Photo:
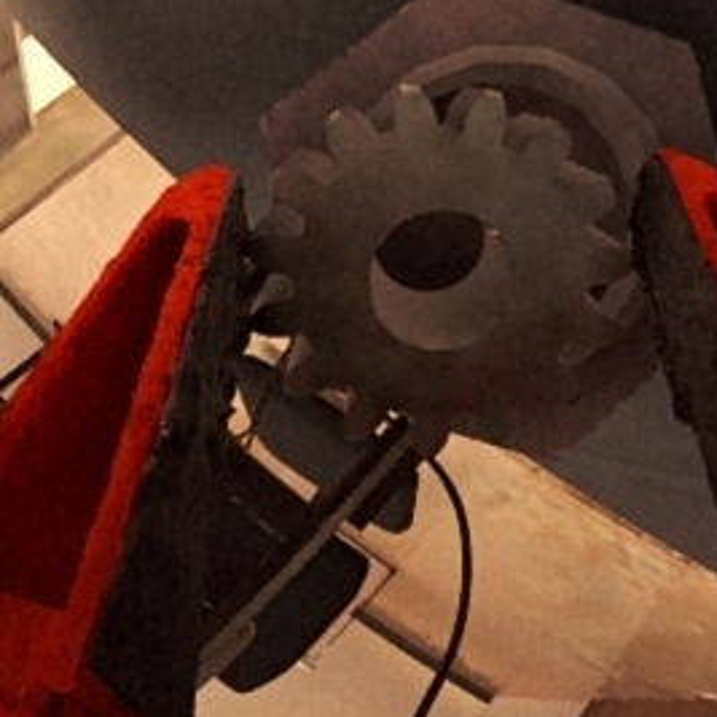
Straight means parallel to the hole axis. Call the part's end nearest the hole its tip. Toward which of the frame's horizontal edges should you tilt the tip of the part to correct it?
Toward the bottom edge

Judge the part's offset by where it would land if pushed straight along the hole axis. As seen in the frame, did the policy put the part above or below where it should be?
Below

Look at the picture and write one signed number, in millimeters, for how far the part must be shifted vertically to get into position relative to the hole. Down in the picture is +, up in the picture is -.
-4.0 mm

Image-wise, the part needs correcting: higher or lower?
Higher

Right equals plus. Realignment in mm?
11.5 mm

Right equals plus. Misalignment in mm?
-11.5 mm
